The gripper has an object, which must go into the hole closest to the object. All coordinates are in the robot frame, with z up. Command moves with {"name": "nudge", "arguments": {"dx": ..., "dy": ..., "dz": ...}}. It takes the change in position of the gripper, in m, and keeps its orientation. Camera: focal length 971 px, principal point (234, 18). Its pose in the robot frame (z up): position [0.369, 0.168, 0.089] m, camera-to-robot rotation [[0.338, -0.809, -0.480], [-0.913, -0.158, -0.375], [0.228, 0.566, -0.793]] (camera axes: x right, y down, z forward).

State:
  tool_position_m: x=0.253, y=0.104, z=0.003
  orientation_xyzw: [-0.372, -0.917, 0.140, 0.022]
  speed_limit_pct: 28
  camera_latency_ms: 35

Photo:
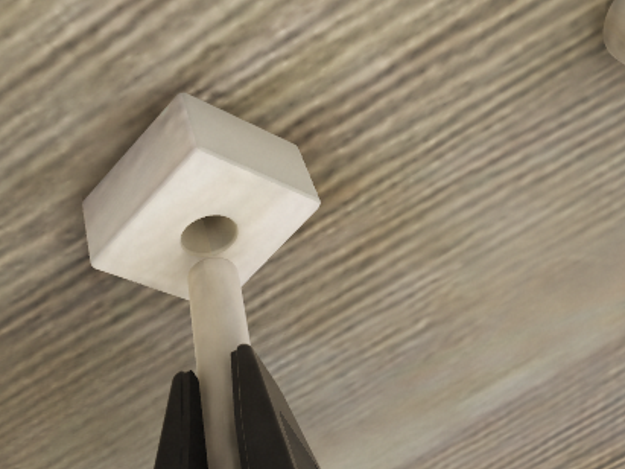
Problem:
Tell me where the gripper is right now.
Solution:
x=0.253, y=0.104, z=0.003
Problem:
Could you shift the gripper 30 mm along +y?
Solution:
{"name": "nudge", "arguments": {"dx": 0.000, "dy": 0.030, "dz": 0.000}}
